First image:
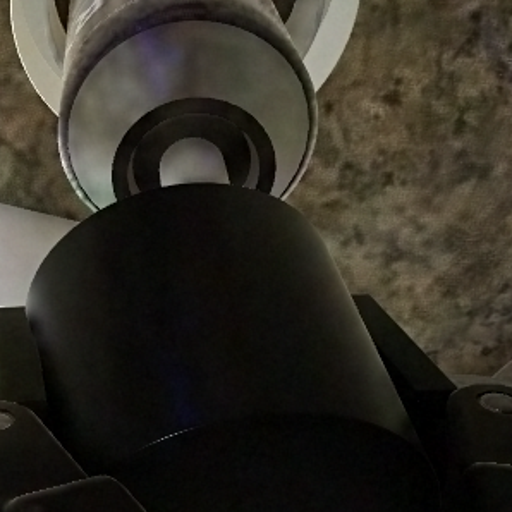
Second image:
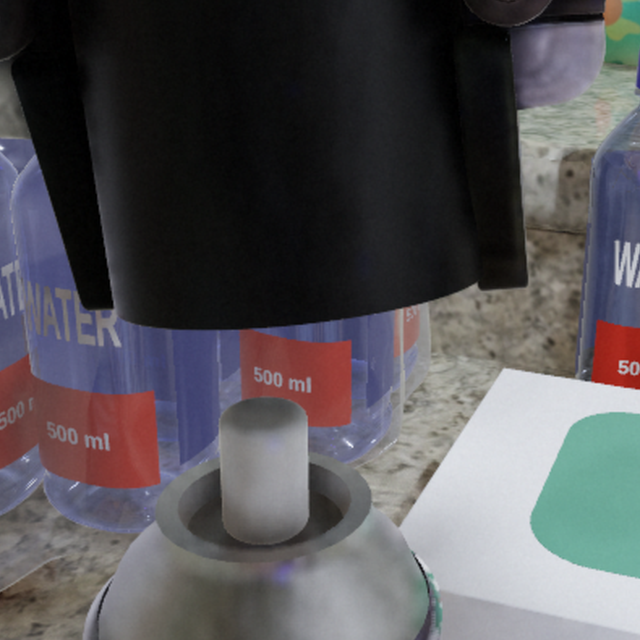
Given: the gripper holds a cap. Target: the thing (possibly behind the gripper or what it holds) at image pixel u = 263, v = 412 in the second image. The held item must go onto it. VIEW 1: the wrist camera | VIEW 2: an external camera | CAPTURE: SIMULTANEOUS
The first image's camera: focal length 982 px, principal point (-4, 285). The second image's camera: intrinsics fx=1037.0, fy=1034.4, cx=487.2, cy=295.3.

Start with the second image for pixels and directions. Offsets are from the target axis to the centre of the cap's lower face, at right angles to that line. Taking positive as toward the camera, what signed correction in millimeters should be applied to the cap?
+10 mm
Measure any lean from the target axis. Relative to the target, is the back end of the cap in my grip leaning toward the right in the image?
No
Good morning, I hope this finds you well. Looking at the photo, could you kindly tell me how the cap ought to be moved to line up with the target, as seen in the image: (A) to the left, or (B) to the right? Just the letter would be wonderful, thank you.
A
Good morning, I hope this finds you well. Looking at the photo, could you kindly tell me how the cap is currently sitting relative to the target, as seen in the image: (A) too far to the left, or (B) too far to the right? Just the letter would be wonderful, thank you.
B
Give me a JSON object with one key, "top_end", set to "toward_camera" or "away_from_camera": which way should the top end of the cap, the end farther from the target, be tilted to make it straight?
{"top_end": "toward_camera"}
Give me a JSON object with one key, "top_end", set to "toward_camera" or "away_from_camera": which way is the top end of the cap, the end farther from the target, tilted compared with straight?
{"top_end": "away_from_camera"}
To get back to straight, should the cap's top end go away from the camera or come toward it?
Toward
